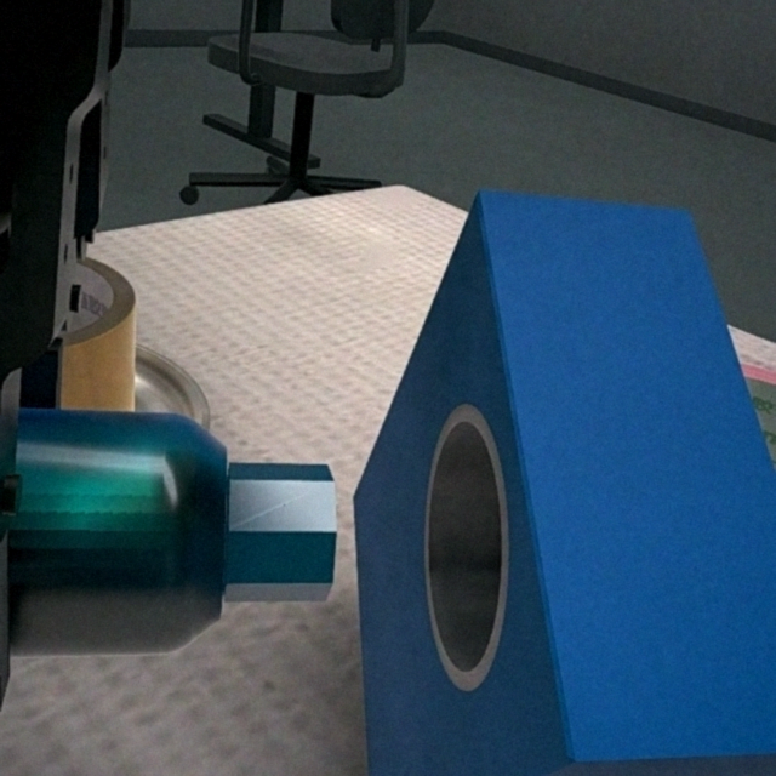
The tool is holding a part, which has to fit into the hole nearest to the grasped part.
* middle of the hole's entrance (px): (460, 543)
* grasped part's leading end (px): (326, 531)
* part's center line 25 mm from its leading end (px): (179, 530)
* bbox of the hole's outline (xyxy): [428, 421, 501, 672]
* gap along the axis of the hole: 23.7 mm
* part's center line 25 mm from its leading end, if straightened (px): (179, 529)
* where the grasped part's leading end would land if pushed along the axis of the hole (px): (457, 533)

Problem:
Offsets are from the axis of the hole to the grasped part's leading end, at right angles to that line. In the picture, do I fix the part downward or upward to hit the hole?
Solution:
Fix it downward in the picture.

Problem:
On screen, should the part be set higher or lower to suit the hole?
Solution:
lower

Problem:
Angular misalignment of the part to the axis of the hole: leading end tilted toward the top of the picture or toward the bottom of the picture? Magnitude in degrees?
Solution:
0 deg
